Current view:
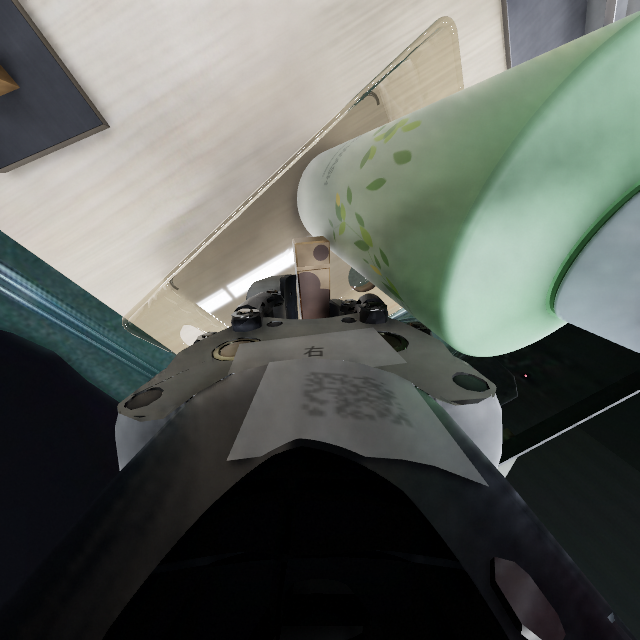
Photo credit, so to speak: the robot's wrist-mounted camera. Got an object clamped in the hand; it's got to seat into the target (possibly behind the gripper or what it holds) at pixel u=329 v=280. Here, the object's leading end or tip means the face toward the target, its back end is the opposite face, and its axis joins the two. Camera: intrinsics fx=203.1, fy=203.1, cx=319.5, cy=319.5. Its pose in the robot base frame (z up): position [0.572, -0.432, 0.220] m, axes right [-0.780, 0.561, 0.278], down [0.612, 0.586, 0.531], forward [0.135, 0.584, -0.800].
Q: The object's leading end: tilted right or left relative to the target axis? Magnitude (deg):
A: 4° right

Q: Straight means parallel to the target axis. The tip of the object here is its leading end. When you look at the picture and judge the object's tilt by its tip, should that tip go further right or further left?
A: The tip should go further left.

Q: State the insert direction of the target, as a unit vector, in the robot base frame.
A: [0.00, 0.00, -1.00]

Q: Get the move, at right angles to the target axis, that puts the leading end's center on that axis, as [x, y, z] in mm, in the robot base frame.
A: [-20.6, -1.6, 0.0]

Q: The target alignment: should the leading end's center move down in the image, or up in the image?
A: up

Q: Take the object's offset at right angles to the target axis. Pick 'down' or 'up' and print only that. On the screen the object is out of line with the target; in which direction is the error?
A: down
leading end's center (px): (312, 300)
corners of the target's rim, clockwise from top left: (120, 325), (451, 14), (480, 248), (273, 402)
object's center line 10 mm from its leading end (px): (314, 306)
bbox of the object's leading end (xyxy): [291, 235, 326, 349]
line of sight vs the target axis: 29°
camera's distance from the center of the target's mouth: 16.5 cm
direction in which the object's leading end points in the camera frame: [-0.22, -0.53, 0.82]
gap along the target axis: 5 mm
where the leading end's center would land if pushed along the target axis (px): (310, 298)
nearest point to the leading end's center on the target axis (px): (331, 283)
